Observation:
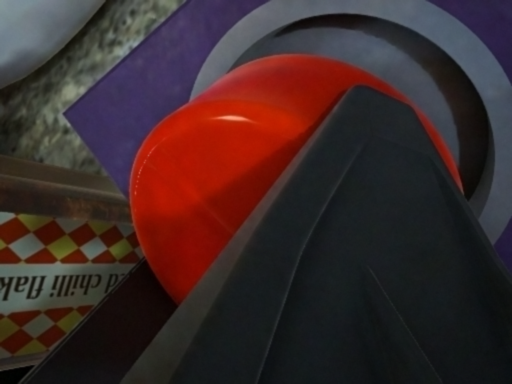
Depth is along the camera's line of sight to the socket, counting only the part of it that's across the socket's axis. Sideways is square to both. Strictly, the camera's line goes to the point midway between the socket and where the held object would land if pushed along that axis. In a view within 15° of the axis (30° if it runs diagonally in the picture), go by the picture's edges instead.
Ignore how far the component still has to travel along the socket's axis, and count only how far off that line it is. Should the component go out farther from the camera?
No
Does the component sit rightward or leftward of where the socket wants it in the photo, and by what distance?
Leftward, 1.5 mm
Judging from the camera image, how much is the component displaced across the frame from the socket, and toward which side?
1.5 mm toward the left
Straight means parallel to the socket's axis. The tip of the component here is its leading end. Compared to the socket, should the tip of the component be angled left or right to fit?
Left.
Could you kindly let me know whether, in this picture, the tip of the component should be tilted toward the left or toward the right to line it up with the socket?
The tip should be tilted toward the left.
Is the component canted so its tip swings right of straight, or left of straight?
Right
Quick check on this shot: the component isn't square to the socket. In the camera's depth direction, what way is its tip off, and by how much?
Toward the camera, 12°
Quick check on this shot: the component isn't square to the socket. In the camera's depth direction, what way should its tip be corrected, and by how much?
Away from the camera, 12°
